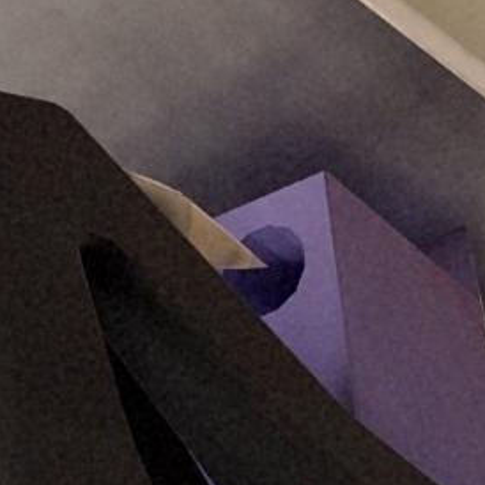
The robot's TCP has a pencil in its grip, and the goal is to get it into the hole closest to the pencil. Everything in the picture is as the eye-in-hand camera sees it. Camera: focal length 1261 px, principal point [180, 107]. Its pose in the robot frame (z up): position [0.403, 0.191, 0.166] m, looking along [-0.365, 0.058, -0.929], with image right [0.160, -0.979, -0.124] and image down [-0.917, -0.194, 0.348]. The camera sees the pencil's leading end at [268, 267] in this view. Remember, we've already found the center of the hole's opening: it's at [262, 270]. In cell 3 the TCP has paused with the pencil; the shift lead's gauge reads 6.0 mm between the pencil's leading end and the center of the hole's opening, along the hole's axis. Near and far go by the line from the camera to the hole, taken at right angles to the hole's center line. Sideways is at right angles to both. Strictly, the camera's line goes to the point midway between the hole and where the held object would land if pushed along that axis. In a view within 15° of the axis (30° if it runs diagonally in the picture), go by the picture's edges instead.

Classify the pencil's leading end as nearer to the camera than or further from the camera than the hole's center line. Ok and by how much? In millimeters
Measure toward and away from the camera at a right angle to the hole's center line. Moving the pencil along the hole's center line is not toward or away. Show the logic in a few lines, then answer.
Leading end at [268, 267], hole at [262, 270]
Gap along the axis ≈ 6.0 mm
Pushed straight in, it lands at [301, 290]
Its miss has a component of 43.3 px nearer to the camera
Scale that way ≈ 7.36 px/mm
Offset = 43.3 / 7.36 = 5.9 mm
=> 5.9 mm nearer
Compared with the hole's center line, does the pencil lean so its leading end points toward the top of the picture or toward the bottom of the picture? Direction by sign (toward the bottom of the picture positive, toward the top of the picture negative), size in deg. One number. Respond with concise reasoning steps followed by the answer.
Leading end at [268, 267]
10 mm back along its center line: [203, 244]
If it were straight, that would be at [210, 225]
The difference has a component of 19.0 px toward the bottom of the picture
At about 10.75 px/mm, that's 19.0 / 10.75 = 1.8 mm
Its tail end leans asin(1.8 / 10) = 10° that way, so its leading end points toward the top of the picture
=> -10
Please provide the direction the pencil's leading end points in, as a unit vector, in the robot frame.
[-0.43, -0.66, -0.62]
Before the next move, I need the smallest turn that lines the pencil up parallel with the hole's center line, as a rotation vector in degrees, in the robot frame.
[-3, 8, -6]
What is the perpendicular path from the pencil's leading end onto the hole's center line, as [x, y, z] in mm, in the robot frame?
[-0.9, 4.1, -4.1]
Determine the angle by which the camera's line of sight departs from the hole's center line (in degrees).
42
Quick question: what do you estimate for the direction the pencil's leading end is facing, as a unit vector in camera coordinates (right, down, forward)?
[0.65, 0.30, 0.69]
